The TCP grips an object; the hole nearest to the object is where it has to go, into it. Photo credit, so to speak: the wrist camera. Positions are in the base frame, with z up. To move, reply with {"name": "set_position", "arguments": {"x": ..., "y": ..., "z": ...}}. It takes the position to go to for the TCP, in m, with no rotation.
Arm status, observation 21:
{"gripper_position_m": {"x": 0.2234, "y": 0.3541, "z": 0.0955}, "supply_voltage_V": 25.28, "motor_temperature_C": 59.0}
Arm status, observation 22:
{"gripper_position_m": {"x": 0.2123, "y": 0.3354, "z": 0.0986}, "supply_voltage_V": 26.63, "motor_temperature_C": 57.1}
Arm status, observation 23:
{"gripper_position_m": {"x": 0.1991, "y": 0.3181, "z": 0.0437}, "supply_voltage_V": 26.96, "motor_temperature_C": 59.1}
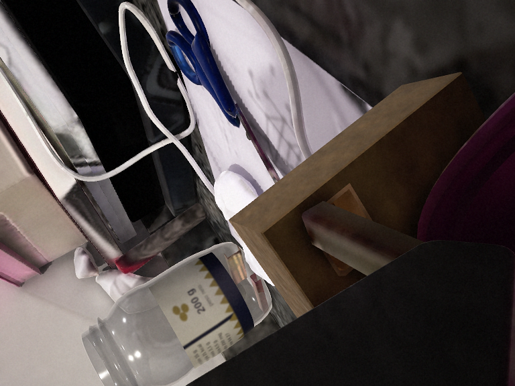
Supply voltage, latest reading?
26.96 V

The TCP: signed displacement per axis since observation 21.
{"x": -0.0243, "y": -0.0360, "z": -0.0518}
